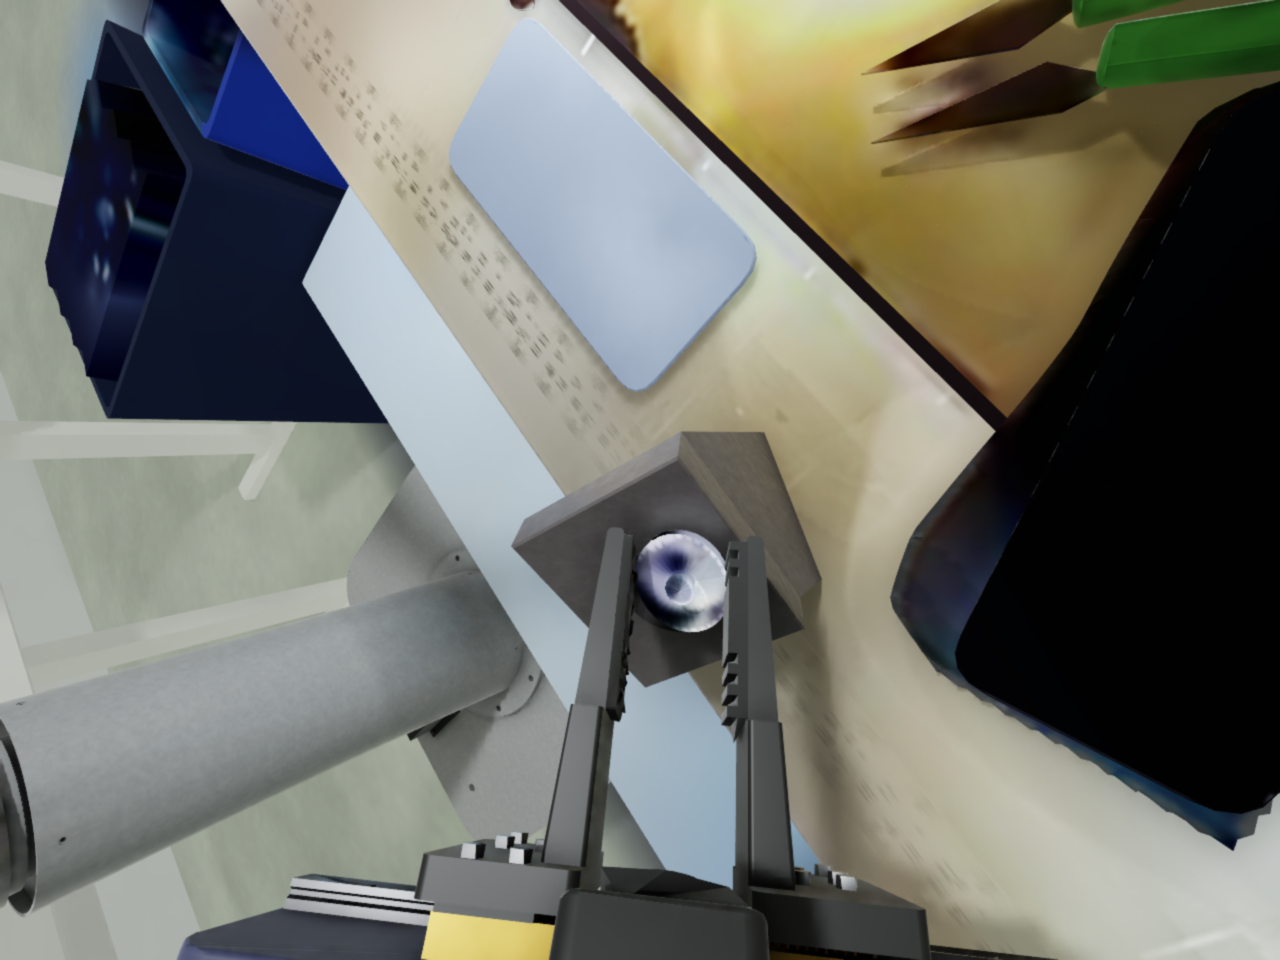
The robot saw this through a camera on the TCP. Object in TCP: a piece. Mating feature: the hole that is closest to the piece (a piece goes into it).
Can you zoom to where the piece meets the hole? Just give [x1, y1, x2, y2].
[540, 470, 800, 730]
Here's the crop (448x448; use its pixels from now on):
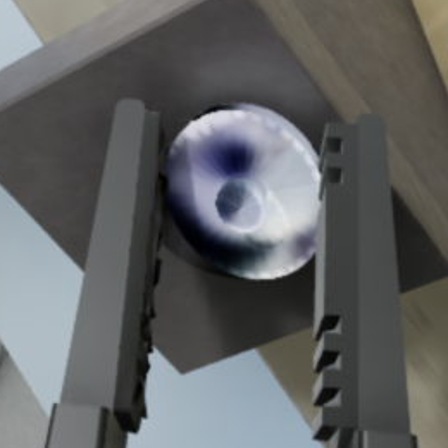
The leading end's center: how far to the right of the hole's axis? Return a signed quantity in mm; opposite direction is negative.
3.3
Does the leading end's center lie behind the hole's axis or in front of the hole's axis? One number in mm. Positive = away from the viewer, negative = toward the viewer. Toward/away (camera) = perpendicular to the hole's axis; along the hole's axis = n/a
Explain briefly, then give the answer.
Leading end at [250, 182], hole at [224, 212]
Gap along the axis ≈ 4.8 mm
Pushed straight in, it lands at [252, 160]
Its miss has a component of 54.8 px toward the viewer
Scale that way ≈ 5.01 px/mm
Offset = 54.8 / 5.01 = 10.9 mm
Final answer: -10.9
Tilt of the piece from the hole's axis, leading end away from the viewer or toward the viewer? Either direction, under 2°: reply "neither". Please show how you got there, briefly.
Leading end at [250, 182]
10 mm back along its center line: [248, 203]
If it were straight, that would be at [246, 230]
The difference has a component of 22.7 px toward the viewer
At about 5.49 px/mm, that's 22.7 / 5.49 = 4.1 mm
Its rear end leans asin(4.1 / 10) = 24° that way, so its leading end points away from the viewer
Final answer: away
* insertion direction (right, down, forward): [0.12, -0.52, 0.84]
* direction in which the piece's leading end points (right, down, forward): [0.10, -0.12, 0.99]
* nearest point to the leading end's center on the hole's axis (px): [222, 234]
